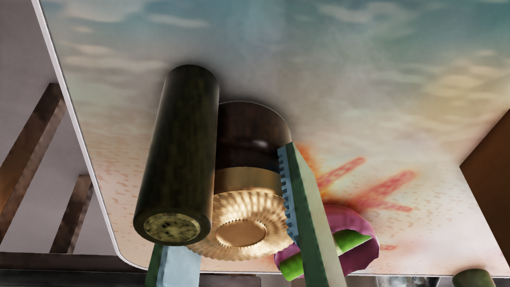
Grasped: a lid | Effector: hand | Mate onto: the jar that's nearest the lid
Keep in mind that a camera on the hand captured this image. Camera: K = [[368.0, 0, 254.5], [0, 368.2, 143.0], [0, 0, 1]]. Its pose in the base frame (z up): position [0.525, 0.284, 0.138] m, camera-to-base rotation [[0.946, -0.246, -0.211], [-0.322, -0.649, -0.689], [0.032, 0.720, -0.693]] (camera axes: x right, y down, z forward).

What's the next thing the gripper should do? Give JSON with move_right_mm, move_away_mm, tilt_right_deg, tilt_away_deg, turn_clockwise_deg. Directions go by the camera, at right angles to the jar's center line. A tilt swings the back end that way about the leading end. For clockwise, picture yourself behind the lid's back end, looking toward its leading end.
{"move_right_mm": -0.1, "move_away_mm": 0.2, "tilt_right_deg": -3, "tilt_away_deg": 1, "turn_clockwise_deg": 0}

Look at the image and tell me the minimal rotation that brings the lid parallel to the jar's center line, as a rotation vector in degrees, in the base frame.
[0, -3, 0]

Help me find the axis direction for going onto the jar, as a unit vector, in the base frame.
[0.00, 0.00, -1.00]

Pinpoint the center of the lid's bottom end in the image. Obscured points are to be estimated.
(239, 207)

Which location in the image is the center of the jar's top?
(239, 198)

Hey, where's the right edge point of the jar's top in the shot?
(290, 198)

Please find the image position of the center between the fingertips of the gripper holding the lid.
(239, 187)

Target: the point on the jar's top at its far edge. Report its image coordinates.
(239, 226)

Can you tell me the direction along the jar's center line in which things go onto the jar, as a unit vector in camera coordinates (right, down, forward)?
[-0.03, -0.72, 0.69]

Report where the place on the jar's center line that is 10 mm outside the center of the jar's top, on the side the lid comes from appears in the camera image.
(239, 217)

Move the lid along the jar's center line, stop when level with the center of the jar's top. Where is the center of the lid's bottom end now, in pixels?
(239, 198)

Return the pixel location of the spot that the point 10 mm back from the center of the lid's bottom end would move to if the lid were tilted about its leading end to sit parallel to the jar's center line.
(239, 226)
